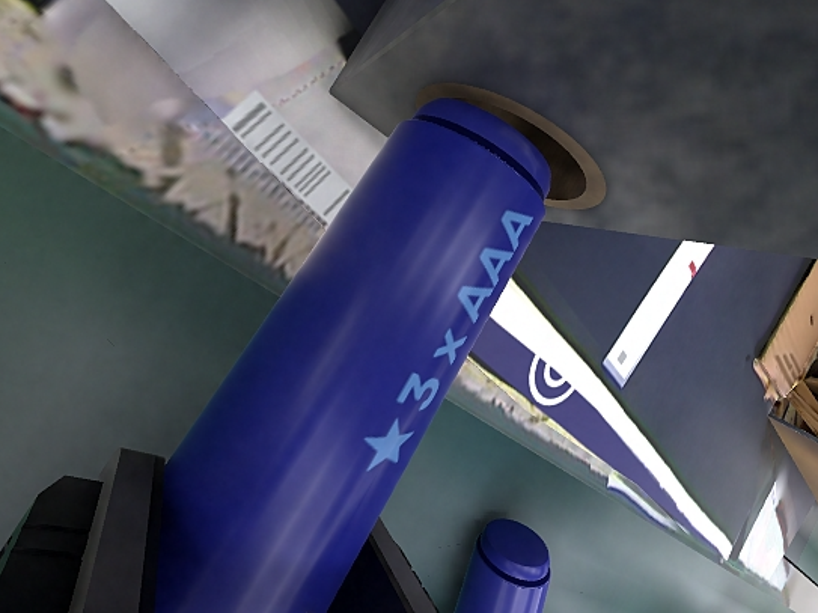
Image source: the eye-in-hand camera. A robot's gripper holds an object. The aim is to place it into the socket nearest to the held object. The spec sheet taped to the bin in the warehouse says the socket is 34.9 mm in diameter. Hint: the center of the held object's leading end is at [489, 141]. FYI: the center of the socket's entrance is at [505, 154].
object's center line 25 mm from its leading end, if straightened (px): [425, 254]
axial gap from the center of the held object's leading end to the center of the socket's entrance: 1 mm
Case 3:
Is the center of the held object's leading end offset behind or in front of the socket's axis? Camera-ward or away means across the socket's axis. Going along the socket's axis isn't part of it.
in front
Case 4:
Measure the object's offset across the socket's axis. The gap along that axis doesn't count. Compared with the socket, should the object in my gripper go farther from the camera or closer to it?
It should go farther from the camera.
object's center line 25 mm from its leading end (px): [421, 252]
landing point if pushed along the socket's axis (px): [493, 135]
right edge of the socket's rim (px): [579, 196]
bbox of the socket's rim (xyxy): [432, 98, 586, 200]
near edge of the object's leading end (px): [503, 113]
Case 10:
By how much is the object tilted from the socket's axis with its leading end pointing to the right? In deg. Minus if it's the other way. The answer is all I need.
+2
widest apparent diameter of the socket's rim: 173 px
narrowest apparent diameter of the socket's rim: 67 px
